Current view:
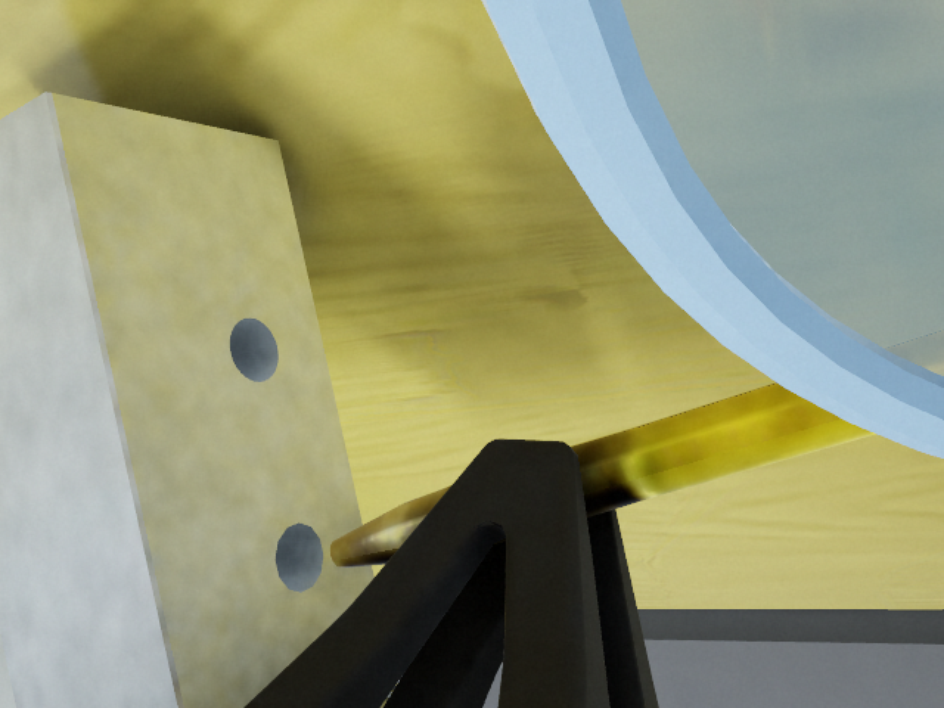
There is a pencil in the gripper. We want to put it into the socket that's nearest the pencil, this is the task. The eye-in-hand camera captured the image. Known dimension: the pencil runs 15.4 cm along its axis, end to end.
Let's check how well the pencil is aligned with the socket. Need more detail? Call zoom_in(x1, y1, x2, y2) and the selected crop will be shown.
zoom_in(190, 440, 440, 690)
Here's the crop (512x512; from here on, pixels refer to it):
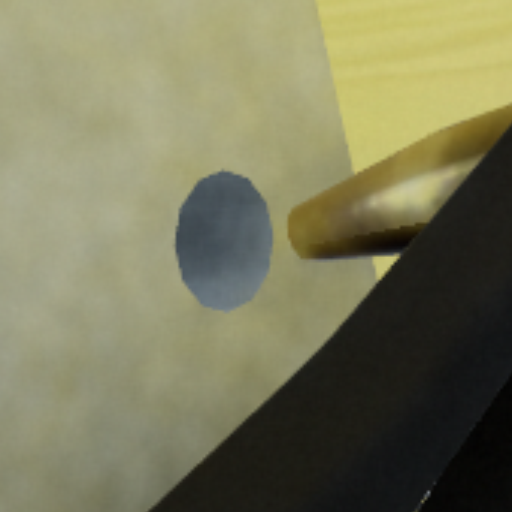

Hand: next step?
Swing the pencil's rear end 9 degrees toward the bottom of the picture and 4 degrees nearer to the camera, pivoting on its leading end. Shift the pencil 3.9 mm further from the camera. Then guide it straight in.
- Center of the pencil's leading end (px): (305, 232)
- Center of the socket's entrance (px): (225, 240)
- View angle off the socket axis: 47 degrees
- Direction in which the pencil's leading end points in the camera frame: [-0.86, 0.34, 0.38]
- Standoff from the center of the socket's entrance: 12.7 mm
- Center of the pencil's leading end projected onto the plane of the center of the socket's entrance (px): (195, 243)
